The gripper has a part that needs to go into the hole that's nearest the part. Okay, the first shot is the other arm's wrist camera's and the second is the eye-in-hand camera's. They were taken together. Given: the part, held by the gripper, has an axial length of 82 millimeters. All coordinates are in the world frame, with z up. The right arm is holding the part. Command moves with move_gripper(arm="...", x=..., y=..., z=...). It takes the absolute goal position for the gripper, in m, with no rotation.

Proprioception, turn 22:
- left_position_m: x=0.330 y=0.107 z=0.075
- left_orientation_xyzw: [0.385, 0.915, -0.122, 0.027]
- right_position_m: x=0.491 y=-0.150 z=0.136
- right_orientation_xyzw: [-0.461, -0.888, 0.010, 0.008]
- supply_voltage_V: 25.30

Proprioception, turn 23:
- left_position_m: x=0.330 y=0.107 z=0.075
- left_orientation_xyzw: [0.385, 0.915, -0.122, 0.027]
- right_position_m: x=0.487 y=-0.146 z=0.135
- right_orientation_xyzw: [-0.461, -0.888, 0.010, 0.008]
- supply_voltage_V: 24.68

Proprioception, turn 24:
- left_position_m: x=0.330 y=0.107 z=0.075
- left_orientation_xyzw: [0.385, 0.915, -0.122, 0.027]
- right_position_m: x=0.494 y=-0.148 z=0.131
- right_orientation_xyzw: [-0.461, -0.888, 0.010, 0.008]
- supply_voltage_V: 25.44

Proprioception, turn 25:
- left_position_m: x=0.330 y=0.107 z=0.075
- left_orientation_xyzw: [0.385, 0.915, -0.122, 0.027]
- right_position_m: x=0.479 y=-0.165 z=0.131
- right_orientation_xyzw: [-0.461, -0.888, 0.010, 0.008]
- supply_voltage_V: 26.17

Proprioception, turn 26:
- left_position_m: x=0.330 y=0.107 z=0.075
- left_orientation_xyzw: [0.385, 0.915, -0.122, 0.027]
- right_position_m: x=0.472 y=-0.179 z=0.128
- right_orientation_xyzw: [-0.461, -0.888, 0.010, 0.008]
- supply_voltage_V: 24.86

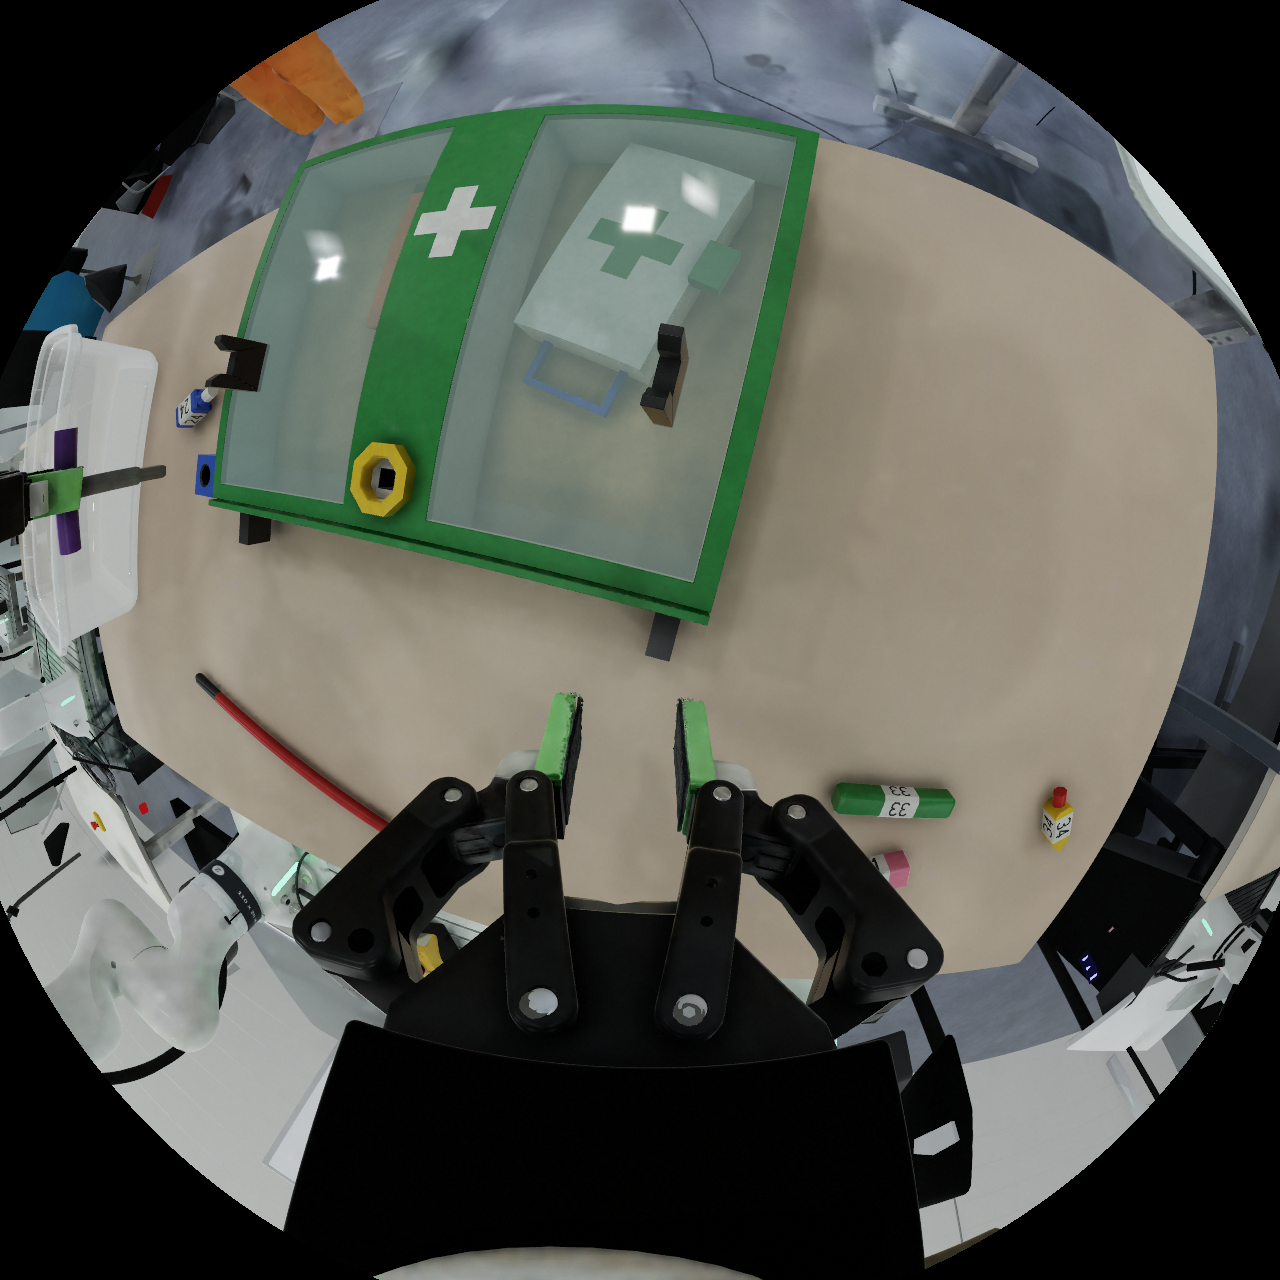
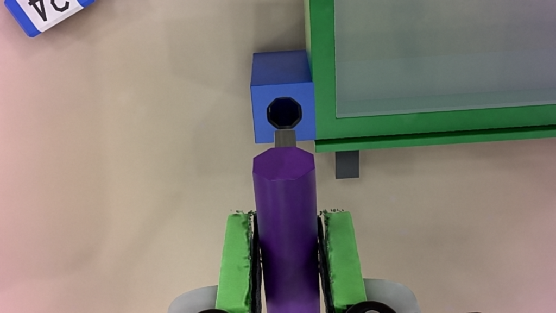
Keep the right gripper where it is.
move_gripper(arm="right", x=0.472, y=-0.179, z=0.128)
